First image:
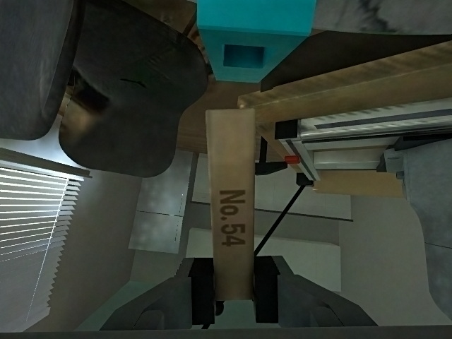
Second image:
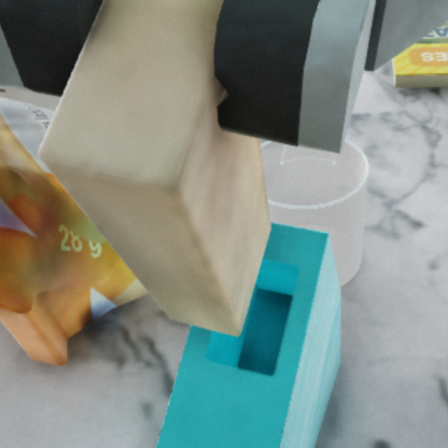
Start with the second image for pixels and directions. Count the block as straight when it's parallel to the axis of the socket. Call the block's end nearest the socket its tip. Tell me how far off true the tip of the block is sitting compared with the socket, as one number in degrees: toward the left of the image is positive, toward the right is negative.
6°

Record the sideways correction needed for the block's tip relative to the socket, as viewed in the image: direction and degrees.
Right, 6°

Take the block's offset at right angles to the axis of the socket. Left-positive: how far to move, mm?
-3.6 mm

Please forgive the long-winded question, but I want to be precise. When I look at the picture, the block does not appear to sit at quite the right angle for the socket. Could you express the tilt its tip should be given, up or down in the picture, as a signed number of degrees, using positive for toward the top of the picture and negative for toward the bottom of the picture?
+2°

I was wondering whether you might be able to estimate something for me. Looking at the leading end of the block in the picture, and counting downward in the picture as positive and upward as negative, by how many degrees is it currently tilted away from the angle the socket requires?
+2°

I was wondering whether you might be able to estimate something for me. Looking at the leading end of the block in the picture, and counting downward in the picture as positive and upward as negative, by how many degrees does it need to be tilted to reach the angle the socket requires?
-2°

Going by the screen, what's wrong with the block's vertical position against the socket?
It's high

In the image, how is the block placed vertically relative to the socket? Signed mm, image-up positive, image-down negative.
+5.0 mm
